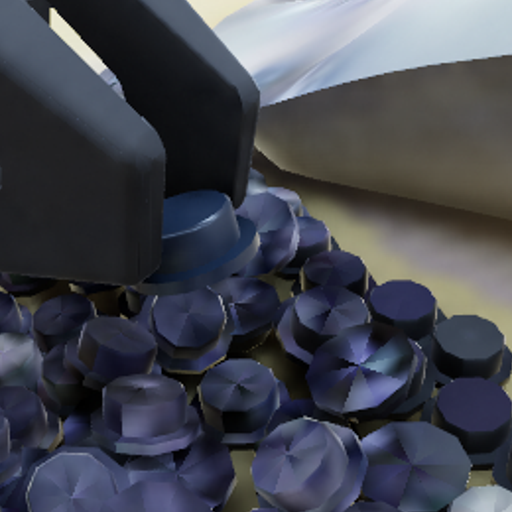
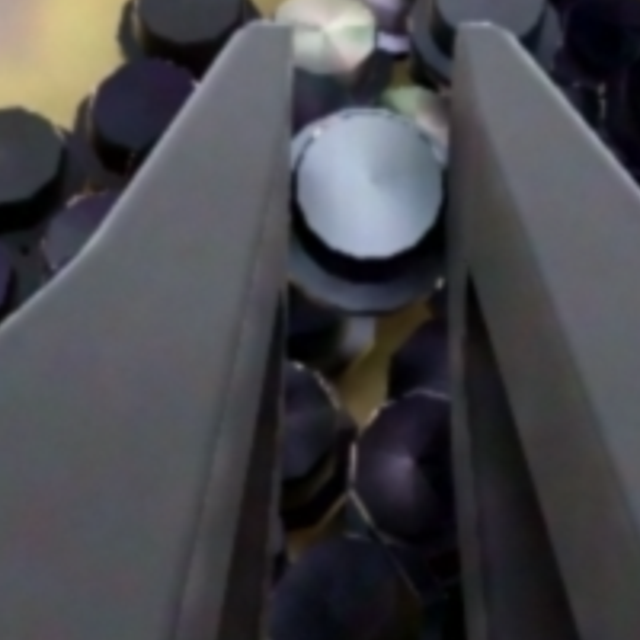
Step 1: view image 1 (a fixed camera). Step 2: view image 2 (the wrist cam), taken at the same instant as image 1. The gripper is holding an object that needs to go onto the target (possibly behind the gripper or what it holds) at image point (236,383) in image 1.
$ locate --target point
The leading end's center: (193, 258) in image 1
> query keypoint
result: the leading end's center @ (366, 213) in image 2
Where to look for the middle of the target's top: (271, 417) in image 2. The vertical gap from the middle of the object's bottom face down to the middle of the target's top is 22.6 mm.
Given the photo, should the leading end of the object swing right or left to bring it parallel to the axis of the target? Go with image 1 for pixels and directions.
left

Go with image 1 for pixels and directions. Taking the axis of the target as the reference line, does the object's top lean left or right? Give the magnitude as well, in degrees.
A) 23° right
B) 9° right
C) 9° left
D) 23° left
C

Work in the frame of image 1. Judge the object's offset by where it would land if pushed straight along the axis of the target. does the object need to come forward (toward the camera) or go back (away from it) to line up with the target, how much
back, 5.4 mm

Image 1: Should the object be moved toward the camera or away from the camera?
away from the camera

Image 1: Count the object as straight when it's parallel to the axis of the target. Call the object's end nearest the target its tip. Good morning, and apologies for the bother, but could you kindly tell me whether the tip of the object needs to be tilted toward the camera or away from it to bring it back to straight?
Away

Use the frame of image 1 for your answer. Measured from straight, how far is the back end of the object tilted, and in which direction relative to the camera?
9°, away from the camera
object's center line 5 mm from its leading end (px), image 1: (178, 211)
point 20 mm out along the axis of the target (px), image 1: (216, 246)
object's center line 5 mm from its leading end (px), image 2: (369, 184)
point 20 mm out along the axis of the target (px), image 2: (277, 261)
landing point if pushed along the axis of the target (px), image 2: (350, 393)
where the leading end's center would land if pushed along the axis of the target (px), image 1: (222, 418)
